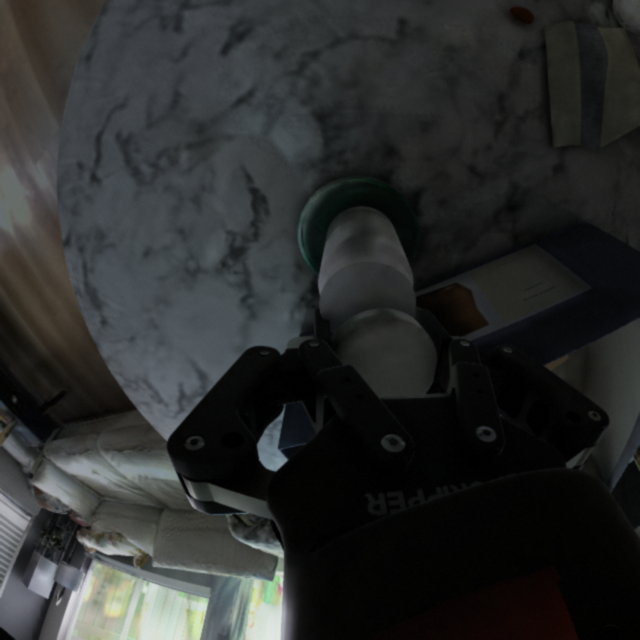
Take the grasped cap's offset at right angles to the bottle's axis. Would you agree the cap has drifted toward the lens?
No
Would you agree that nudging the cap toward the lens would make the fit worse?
No
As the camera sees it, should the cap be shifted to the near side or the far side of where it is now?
the near side
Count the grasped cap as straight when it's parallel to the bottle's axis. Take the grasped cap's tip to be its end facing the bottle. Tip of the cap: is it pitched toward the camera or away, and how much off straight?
Away, 12°
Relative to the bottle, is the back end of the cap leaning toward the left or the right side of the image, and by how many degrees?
Toward the right side, 8 degrees
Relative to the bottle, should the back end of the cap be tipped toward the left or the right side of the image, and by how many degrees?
Toward the left side, 8 degrees
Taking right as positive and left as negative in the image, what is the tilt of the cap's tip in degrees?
-8°
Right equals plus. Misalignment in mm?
3 mm
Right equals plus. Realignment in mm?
-3 mm
